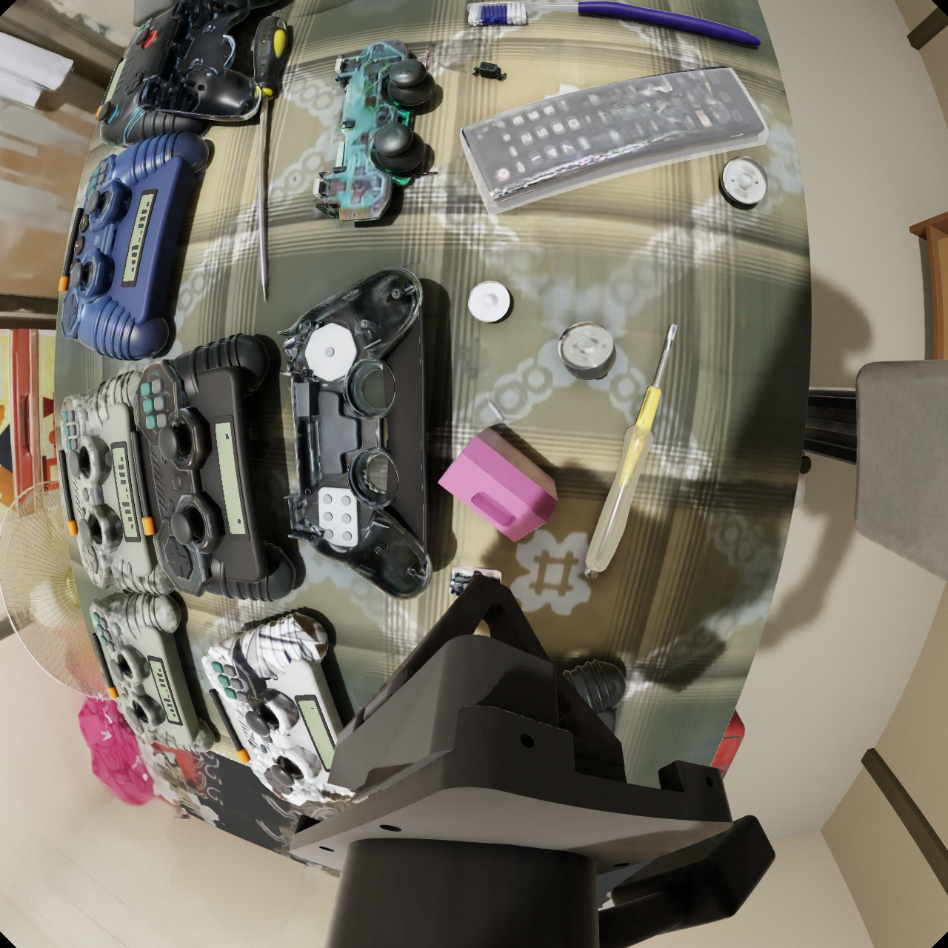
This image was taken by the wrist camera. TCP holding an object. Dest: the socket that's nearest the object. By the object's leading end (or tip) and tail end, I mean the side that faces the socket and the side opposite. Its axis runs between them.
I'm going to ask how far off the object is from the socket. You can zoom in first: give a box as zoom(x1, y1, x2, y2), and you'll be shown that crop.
zoom(420, 430, 590, 600)
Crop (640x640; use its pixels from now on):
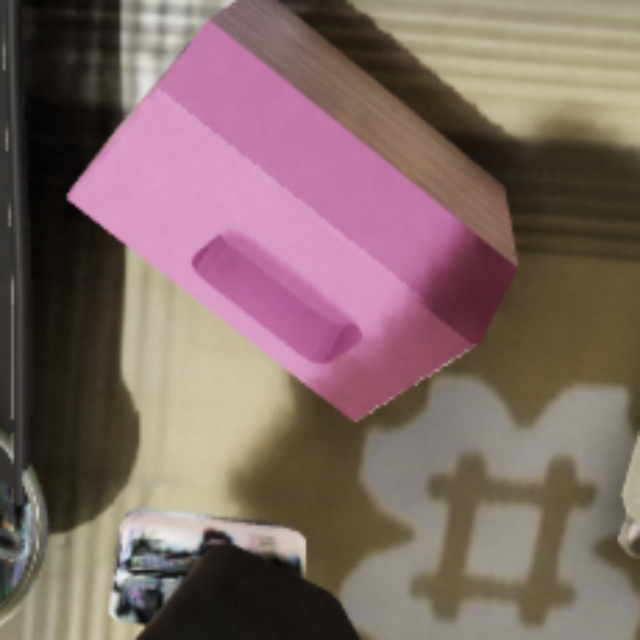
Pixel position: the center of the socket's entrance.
(276, 298)
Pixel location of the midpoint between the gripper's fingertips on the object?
(270, 577)
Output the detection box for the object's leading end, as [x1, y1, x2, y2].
[114, 505, 303, 580]
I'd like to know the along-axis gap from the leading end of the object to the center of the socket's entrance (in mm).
31 mm
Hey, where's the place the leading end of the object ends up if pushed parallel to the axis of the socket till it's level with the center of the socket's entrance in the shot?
(338, 327)
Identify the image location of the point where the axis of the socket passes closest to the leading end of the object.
(142, 511)
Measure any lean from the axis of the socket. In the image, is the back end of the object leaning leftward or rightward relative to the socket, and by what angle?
Rightward, 23°
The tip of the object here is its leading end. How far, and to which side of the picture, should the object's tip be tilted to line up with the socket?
23° to the right
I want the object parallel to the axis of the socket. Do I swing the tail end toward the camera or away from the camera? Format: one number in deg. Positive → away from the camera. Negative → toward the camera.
+15
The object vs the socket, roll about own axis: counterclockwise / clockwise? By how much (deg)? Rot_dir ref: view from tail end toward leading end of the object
counterclockwise, 21°
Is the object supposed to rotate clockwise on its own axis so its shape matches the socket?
yes
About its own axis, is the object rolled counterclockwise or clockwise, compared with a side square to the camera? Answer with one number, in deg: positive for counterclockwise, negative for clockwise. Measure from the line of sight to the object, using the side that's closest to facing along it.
-7
